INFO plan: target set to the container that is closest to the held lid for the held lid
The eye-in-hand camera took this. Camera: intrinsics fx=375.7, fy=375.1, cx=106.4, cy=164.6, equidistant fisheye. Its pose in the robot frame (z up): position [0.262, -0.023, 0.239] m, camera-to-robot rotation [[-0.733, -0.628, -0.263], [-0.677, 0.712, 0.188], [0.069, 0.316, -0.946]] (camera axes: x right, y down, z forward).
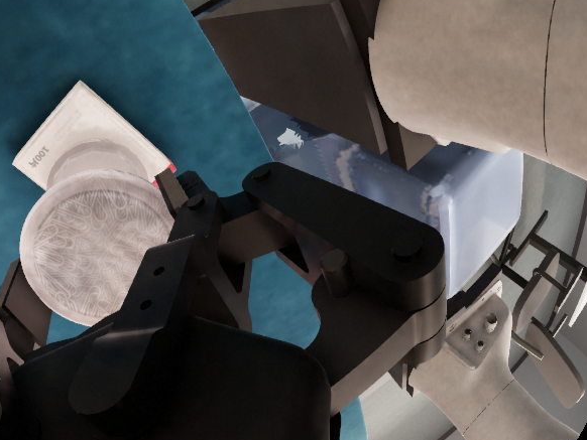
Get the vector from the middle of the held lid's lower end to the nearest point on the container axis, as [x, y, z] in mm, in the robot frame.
[-8.6, 7.1, 0.0]
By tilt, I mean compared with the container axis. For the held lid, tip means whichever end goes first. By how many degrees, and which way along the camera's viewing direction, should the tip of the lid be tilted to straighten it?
9° toward the camera
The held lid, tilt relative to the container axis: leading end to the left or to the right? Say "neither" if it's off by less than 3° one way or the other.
right
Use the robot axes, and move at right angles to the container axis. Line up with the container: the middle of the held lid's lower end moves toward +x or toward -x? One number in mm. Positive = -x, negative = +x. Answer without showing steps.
8.6
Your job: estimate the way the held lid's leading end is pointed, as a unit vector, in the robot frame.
[-0.19, 0.02, -0.98]
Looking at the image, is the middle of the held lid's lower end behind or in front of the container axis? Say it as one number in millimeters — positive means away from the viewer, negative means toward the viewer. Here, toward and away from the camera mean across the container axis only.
-11.1
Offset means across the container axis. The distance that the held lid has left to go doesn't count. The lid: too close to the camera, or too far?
Too close
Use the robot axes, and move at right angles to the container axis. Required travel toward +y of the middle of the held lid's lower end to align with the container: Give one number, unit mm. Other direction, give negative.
7.1
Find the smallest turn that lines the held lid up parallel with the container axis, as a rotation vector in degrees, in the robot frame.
[-1, -11, 0]
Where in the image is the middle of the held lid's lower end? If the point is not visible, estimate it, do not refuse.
(104, 248)
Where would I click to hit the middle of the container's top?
(99, 196)
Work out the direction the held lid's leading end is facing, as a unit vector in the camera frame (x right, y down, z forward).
[0.05, -0.18, 0.98]
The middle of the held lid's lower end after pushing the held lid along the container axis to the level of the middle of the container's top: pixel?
(96, 179)
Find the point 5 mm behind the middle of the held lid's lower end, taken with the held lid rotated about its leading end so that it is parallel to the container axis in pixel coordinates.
(105, 255)
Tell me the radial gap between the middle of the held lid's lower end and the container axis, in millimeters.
11.1 mm
